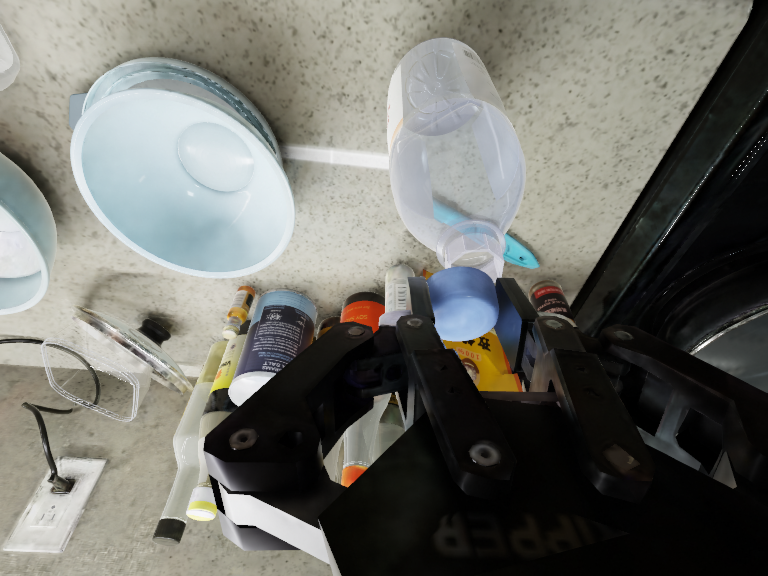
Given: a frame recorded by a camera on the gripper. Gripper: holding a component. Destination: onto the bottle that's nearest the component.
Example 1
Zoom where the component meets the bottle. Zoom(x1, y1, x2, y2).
zoom(390, 190, 580, 380)
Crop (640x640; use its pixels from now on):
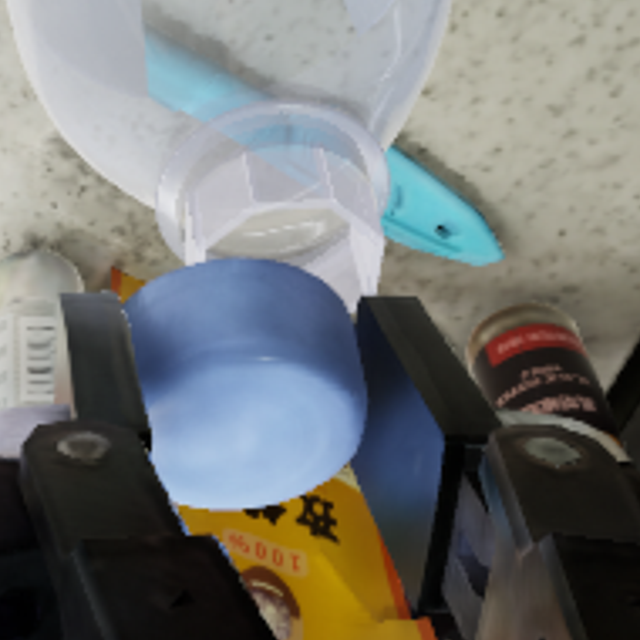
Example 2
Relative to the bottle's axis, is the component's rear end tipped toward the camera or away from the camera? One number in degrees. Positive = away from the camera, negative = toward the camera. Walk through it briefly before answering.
Leading end at (225, 347)
10 mm back along its center line: (235, 406)
If it were straight, that would be at (234, 405)
The difference has a component of 1.8 px away from the camera
At about 5.48 px/mm, that's 1.8 / 5.48 = 0.3 mm
Its rear end leans asin(0.3 / 10) = 2° that way, so its leading end points toward the camera
=> 2
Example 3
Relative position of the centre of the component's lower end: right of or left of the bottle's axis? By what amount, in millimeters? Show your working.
Leading end at (225, 347), bottle at (286, 272)
Gap along the axis ≈ 13.6 mm
Pushed straight on, it lands at (214, 276)
Its miss has a component of 71.1 px left
Scale that way ≈ 7.56 px/mm
Offset = 71.1 / 7.56 = 9.4 mm
=> Left, 9.4 mm
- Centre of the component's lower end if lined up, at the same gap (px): (301, 344)
